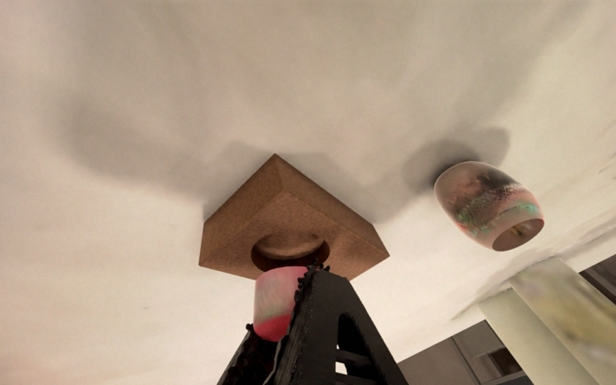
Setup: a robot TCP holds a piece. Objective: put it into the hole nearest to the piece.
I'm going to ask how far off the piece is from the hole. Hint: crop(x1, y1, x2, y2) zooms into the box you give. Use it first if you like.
crop(210, 180, 380, 350)
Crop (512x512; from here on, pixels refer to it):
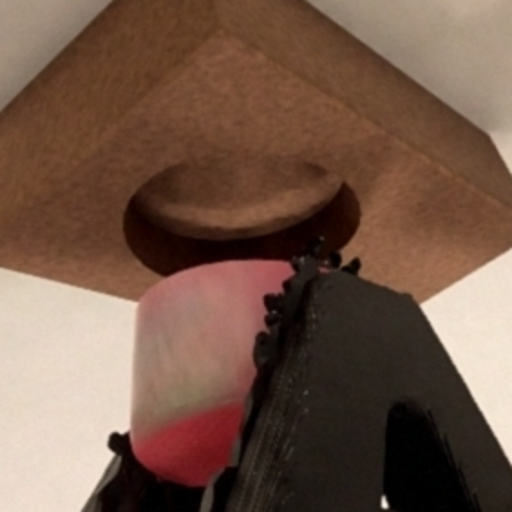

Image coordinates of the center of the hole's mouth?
(244, 227)

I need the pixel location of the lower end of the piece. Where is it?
(264, 324)

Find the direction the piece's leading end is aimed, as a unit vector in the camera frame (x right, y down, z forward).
[-0.13, -0.68, 0.72]

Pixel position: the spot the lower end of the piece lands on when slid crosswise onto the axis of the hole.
(264, 322)

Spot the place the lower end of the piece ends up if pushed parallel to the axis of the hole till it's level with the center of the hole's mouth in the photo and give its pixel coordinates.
(244, 229)

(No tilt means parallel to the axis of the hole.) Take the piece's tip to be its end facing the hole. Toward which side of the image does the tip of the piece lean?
Right

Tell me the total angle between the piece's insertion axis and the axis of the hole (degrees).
6°
